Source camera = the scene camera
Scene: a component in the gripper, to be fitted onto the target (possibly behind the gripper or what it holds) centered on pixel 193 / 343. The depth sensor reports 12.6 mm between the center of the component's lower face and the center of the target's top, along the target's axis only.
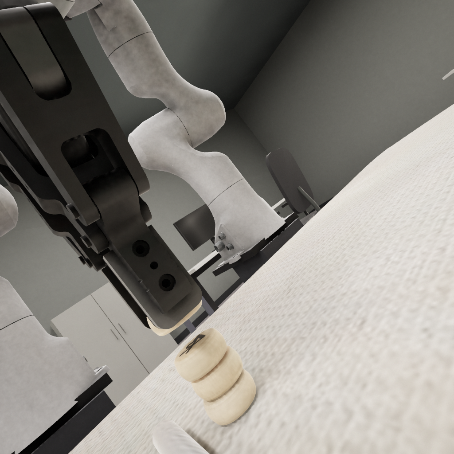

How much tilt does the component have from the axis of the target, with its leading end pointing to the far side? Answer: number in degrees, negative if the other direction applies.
0
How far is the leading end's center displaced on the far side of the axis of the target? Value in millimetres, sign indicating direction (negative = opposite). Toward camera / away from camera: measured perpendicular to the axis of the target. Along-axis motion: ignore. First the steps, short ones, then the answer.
Leading end at (182, 319), target at (193, 343)
Gap along the axis ≈ 12.6 mm
Pushed straight on, it lands at (199, 342)
Its miss has a component of 2.6 px to the near side
Scale that way ≈ 0.47 px/mm
Offset = 2.6 / 0.47 = 5.5 mm
=> -5.5
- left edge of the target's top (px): (172, 361)
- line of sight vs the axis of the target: 78 degrees
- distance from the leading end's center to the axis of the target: 5.9 mm
